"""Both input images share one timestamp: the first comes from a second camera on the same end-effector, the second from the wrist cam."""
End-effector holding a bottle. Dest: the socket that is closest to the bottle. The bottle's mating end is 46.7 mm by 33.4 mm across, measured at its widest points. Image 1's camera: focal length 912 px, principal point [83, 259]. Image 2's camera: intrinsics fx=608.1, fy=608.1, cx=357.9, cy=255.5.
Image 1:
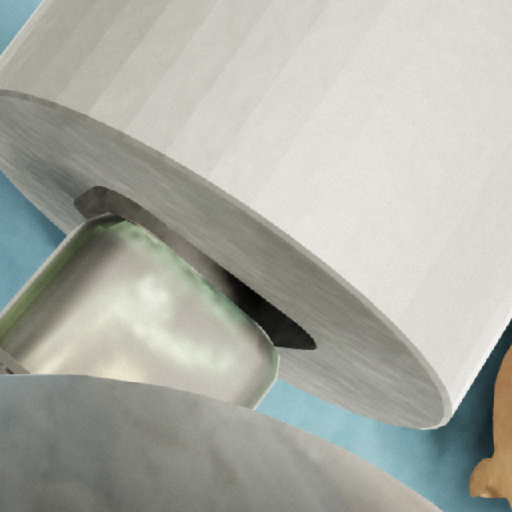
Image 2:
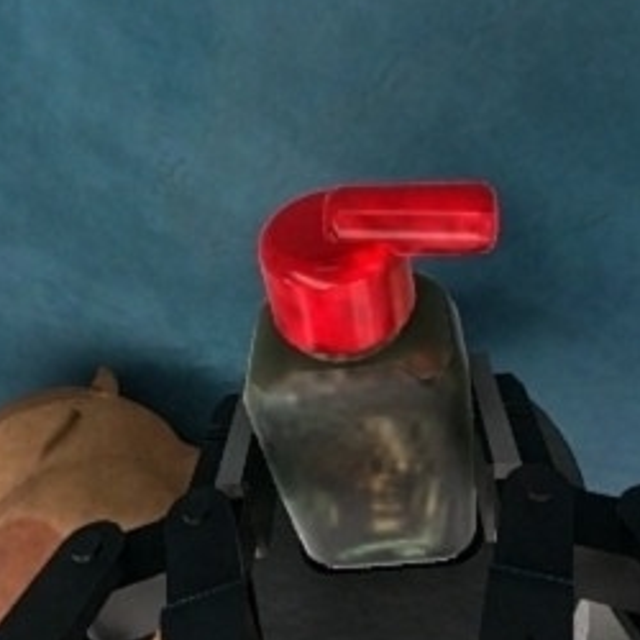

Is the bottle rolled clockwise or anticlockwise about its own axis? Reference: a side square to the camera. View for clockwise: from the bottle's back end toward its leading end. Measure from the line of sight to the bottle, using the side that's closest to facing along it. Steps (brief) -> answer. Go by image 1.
Across its leading end, its midline runs from [101, 213] to [265, 354]
Square to the camera, that would run from [99, 216] to [271, 353]
So it's rolled about 10° clockwise
=> Clockwise
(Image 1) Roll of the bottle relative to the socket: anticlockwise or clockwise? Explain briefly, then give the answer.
Across its leading end, its midline runs from [101, 213] to [265, 354]
Matched to the socket, that would run from [102, 212] to [263, 354]
So it's rolled about 2° anticlockwise
=> Anticlockwise
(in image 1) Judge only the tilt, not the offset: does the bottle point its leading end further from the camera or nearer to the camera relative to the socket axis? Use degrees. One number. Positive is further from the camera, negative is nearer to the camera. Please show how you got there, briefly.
Leading end at [184, 284]
20 mm back along its center line: [119, 364]
If it were straight, that would be at [125, 369]
The difference has a component of 0.1 px nearer to the camera
At about 0.47 px/mm, that's 0.1 / 0.47 = 0.2 mm
Its back end leans asin(0.2 / 20) = 1° that way, so its leading end points further from the camera
=> 1
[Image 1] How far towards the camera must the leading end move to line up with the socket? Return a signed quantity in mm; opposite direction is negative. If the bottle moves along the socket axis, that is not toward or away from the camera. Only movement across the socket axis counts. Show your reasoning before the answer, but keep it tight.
Image 1: leading end at [184, 284], socket at [189, 272]
Image 2: leading end at [388, 507], socket at [389, 500]
Let g be the gap along the axis, d the offset away from image 1's camera, and s the offset to the right in image 1
s ≈ 0.6 mm
In image 1 it looks 2.5 mm out along the axis: 0.98 g + 0.21 d = 2.5
In image 2 it looks -1.5 mm out along the axis: 0.5 g + 0.86 d + 0.07 s = -1.5
Solving: g = 3.4 mm, d = -3.7 mm
=> -3.7
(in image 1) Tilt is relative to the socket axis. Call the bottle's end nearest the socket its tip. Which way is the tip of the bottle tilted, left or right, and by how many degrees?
Right, 4 degrees
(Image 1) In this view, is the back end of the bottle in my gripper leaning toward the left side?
Yes
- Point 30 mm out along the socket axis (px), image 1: [102, 397]
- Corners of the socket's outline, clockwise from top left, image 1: [66, 204], [105, 178], [335, 352], [254, 344]
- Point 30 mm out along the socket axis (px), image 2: [367, 441]
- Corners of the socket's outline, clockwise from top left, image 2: [308, 450], [472, 432], [490, 562], [295, 577]
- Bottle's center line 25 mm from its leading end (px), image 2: [377, 457]
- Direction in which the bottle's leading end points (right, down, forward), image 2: [0.14, 0.77, 0.63]
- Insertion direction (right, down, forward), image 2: [0.22, 0.75, 0.62]
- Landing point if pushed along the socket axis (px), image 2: [390, 513]
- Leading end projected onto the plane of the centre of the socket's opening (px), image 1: [193, 270]
